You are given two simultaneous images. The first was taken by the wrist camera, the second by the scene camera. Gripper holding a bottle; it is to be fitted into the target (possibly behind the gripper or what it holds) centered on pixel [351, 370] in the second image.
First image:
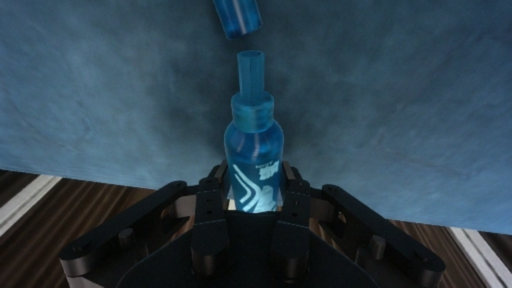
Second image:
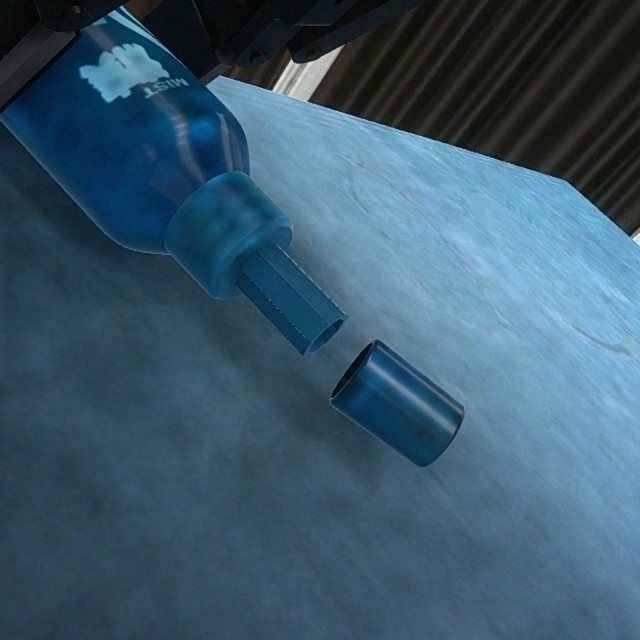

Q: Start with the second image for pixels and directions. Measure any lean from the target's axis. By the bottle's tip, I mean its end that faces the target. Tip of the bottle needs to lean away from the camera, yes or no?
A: Yes

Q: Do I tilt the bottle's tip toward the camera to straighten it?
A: No.

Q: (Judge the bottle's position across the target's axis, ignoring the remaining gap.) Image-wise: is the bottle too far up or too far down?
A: Too far up

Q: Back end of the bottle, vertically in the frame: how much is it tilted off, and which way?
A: 9°, up

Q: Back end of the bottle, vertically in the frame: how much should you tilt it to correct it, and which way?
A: 9°, down

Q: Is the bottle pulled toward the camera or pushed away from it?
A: pulled

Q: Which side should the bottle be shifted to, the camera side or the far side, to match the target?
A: The far side, 1.4 mm.
